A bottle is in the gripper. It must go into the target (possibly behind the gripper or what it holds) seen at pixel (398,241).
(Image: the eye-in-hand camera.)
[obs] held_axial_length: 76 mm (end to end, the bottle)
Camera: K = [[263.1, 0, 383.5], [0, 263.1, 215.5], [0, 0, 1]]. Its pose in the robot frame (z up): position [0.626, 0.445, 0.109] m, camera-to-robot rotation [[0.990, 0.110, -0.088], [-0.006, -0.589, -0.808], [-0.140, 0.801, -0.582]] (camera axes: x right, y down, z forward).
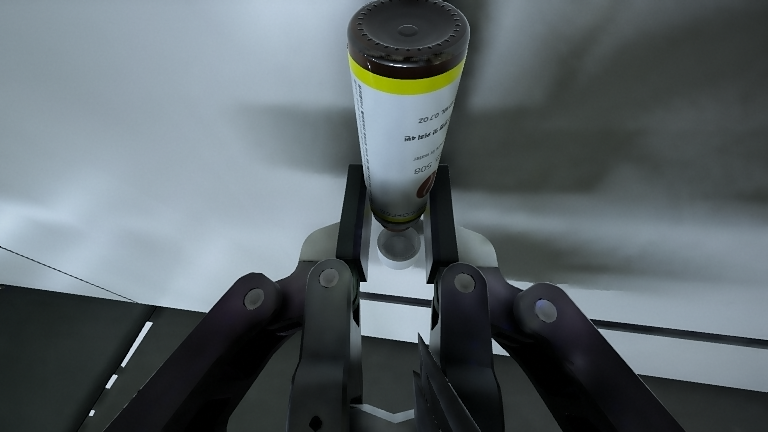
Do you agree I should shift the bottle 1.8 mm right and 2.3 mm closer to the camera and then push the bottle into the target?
Not yet. Tilt the bottle's rear end 7.5° farther from the camera, pivoting on its leading end. Then make that move, and slide it straight in.
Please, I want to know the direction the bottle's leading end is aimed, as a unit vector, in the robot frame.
[-0.01, -0.99, -0.13]
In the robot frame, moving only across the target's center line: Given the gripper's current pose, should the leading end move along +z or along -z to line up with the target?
+z
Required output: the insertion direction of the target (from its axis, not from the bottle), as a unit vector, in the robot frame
[0.00, -1.00, 0.00]
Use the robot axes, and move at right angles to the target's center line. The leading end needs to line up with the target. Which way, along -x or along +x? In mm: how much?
1.9 mm +x
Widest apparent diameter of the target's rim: 37 px
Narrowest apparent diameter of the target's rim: 31 px
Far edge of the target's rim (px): [399, 226]
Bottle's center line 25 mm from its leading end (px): [398, 182]
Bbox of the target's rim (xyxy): [380, 226, 417, 258]
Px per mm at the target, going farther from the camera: 1.8
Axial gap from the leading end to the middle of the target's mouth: 18.2 mm
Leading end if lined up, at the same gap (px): [400, 220]
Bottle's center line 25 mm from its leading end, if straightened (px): [399, 175]
